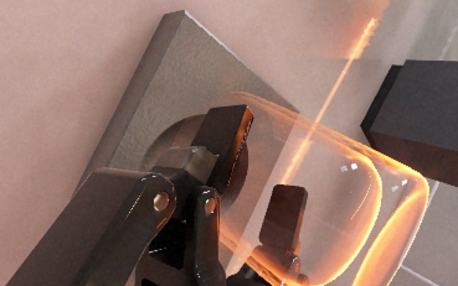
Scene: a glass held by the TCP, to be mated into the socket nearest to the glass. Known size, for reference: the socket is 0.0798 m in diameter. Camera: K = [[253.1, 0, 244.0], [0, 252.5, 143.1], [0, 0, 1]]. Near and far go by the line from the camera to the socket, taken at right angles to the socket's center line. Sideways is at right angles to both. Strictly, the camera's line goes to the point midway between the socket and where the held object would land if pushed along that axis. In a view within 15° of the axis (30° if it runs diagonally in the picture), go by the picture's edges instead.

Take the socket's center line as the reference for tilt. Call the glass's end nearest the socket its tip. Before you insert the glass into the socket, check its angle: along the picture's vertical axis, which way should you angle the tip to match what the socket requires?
Down

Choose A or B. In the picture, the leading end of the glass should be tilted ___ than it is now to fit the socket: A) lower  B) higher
A

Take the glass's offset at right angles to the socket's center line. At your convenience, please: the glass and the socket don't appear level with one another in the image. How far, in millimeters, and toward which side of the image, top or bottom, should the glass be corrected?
Toward the bottom, 19.7 mm

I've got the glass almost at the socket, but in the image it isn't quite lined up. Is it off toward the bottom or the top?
top

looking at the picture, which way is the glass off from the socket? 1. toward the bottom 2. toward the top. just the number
2
